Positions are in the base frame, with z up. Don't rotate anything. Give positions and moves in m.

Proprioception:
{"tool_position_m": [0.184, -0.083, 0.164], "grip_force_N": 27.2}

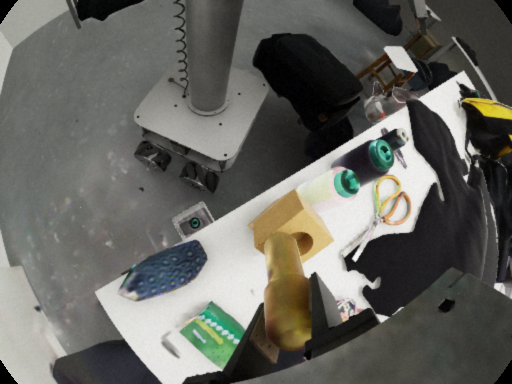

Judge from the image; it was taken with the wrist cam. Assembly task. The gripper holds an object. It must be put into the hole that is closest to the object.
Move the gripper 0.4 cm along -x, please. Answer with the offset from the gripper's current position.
[-0.004, 0.000, 0.000]
